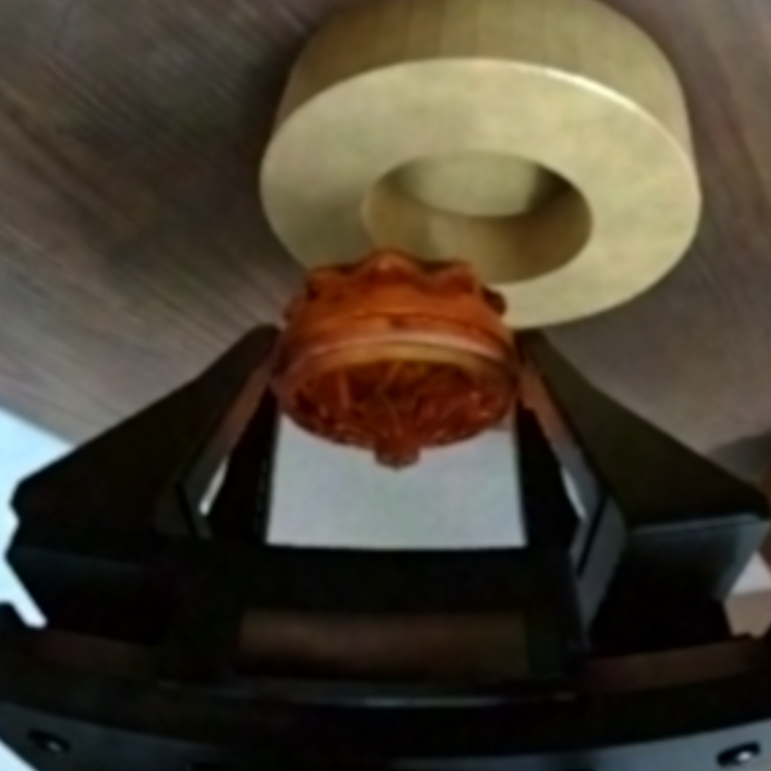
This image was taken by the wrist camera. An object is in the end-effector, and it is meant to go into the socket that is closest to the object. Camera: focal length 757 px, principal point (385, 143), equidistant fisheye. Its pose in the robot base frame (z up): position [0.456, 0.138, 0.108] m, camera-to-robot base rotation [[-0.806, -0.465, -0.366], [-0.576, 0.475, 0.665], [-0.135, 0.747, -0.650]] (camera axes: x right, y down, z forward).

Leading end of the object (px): (395, 313)
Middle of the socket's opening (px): (477, 226)
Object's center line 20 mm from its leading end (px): (396, 393)
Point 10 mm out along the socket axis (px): (474, 262)
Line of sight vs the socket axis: 55°
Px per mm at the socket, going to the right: 4.3
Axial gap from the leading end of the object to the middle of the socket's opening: 2.13 cm
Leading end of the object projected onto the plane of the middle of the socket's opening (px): (407, 236)
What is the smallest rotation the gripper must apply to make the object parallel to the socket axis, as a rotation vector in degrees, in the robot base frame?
[-8, 4, 0]
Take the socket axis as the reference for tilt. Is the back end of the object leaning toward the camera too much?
Yes
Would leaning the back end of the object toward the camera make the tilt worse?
Yes
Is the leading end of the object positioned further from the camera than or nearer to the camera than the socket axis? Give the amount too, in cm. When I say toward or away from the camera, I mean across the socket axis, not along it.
0.75 cm further
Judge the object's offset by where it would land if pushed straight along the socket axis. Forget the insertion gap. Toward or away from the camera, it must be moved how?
Toward the camera
